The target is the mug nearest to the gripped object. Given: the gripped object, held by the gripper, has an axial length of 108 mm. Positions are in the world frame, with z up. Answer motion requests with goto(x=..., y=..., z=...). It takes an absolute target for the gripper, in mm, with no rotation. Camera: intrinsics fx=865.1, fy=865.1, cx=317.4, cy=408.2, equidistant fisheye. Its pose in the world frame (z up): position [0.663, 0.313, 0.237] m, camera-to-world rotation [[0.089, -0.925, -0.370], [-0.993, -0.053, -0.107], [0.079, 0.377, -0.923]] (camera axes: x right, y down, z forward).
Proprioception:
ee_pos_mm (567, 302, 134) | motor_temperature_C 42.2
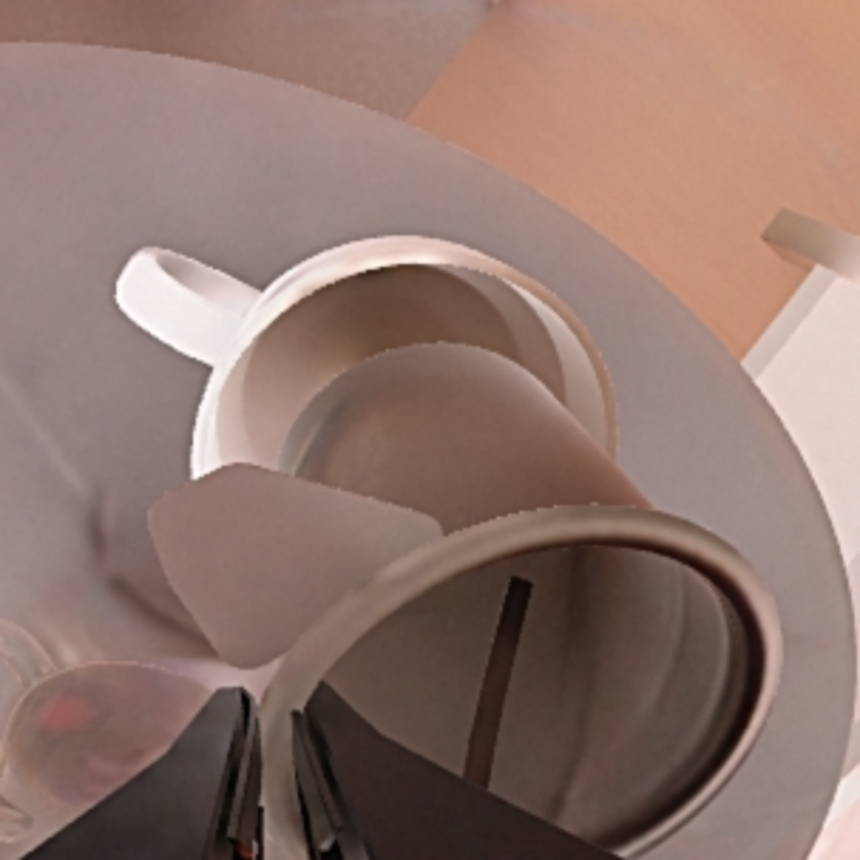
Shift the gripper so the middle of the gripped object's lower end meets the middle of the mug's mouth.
goto(x=570, y=305, z=130)

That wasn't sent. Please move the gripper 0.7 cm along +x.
goto(x=574, y=302, z=134)
